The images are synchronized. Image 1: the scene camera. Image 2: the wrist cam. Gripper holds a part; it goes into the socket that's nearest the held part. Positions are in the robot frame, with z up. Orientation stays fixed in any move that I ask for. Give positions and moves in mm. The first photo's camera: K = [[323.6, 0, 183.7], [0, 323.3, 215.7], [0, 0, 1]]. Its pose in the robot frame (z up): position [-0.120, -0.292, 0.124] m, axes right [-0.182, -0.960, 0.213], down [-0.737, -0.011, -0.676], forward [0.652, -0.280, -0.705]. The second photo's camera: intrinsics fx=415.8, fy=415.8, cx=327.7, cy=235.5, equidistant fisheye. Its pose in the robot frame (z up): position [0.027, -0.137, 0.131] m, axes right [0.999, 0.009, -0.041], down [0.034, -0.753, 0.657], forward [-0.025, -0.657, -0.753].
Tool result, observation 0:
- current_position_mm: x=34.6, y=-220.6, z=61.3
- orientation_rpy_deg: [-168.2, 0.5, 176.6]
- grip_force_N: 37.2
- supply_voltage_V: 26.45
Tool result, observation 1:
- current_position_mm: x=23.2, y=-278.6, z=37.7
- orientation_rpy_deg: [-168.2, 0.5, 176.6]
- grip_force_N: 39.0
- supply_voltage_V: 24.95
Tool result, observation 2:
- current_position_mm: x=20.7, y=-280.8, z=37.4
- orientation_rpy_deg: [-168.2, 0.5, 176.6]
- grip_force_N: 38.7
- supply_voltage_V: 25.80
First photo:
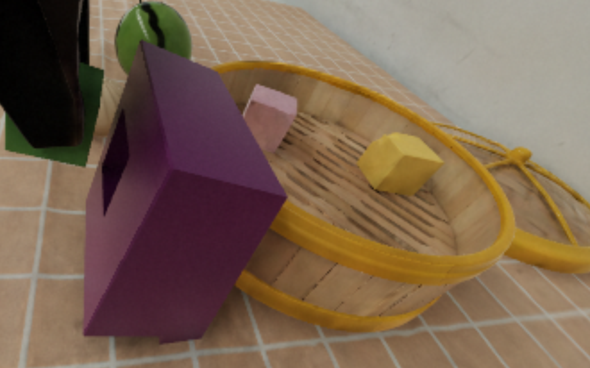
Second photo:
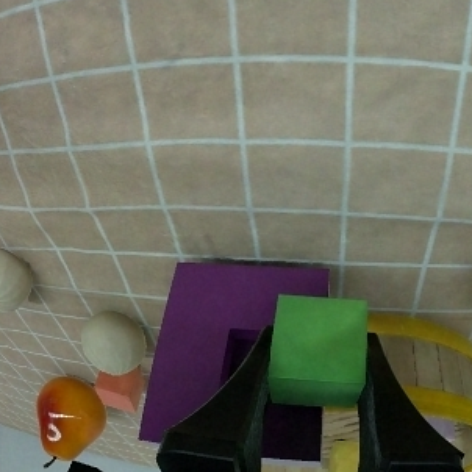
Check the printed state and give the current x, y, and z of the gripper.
x=20.7, y=-280.8, z=37.4

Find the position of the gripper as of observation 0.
x=34.6, y=-220.6, z=61.3
